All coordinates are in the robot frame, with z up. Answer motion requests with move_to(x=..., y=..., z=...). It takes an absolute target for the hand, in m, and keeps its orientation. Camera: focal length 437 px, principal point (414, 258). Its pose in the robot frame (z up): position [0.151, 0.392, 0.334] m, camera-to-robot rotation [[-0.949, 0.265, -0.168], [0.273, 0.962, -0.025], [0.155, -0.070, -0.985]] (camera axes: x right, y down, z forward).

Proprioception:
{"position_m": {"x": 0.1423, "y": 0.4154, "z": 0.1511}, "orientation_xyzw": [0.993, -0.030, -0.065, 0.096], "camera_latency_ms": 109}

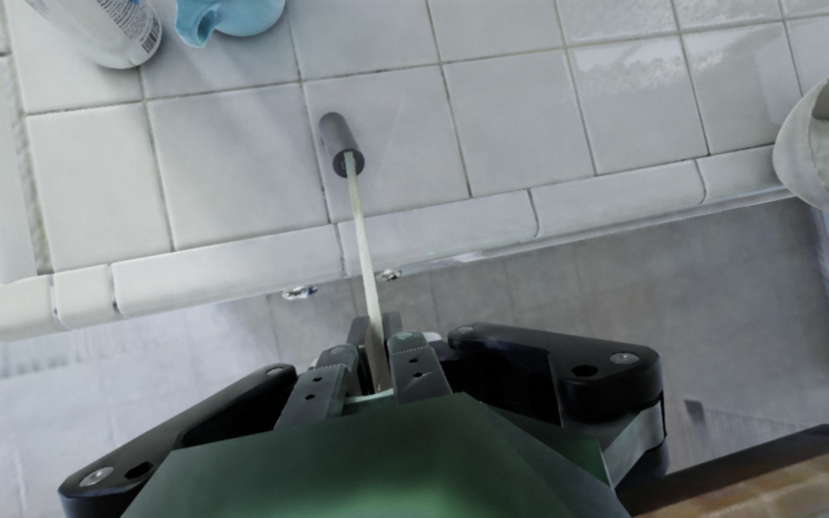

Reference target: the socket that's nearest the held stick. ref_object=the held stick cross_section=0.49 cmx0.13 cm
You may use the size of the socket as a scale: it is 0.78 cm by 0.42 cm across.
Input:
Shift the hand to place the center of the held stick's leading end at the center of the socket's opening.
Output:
move_to(x=0.1429, y=0.4191, z=0.1415)

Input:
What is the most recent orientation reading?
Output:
[0.993, -0.030, -0.065, 0.096]
